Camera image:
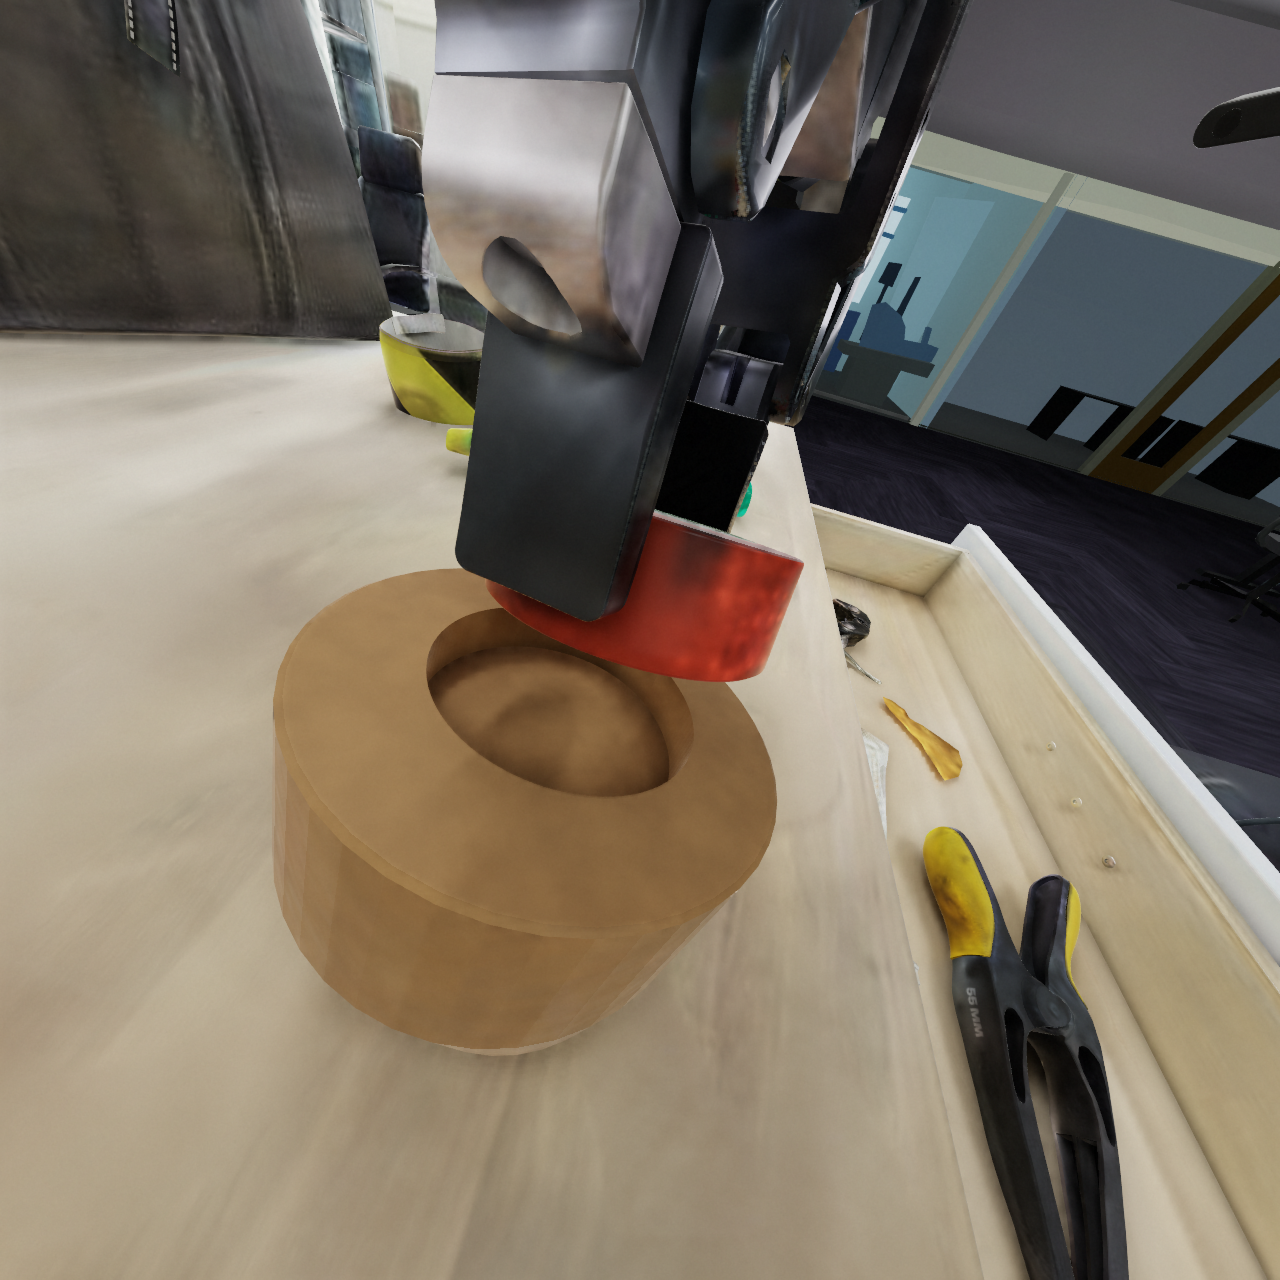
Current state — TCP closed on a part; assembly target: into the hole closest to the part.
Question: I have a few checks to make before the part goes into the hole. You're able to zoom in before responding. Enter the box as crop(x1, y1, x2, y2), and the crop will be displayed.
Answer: crop(350, 400, 880, 930)
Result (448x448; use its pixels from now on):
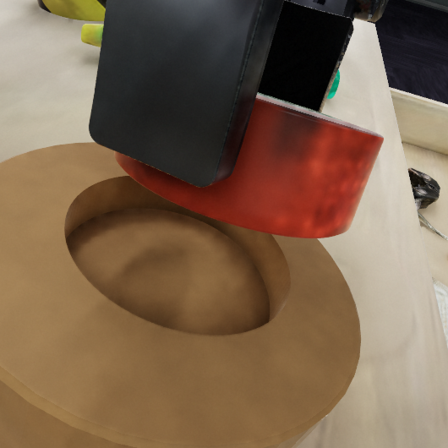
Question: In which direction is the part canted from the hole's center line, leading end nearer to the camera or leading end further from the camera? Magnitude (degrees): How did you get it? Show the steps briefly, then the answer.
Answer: Leading end at [236, 180]
10 mm back along its center line: [250, 137]
If it were straight, that would be at [255, 141]
The difference has a component of 2.1 px further from the camera
At about 1.36 px/mm, that's 2.1 / 1.36 = 1.5 mm
Its back end leans asin(1.5 / 10) = 9° that way, so its leading end points nearer to the camera
So: 9° nearer
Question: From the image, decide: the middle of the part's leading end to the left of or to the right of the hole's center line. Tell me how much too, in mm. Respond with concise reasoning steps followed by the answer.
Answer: Leading end at [236, 180], hole at [190, 237]
Gap along the axis ≈ 16.7 mm
Pushed straight in, it lands at [210, 237]
Its miss has a component of 18.2 px to the right
Scale that way ≈ 4.17 px/mm
Offset = 18.2 / 4.17 = 4.4 mm
So: 4.4 mm right
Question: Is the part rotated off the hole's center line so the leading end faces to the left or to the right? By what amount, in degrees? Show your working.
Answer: Leading end at [236, 180]
10 mm back along its center line: [250, 137]
If it were straight, that would be at [255, 141]
The difference has a component of 5.7 px to the left
At about 4.69 px/mm, that's 5.7 / 4.69 = 1.2 mm
Its back end leans asin(1.2 / 10) = 7° that way, so its leading end points to the right
So: 7° right
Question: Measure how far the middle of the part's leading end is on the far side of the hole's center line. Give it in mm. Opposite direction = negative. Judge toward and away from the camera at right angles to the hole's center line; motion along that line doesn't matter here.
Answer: 3.4
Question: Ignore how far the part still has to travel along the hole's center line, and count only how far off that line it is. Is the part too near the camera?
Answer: No
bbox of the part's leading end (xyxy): [113, 141, 349, 240]
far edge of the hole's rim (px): [213, 191]
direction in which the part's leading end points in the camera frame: [-0.30, 0.90, 0.31]
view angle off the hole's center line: 55°
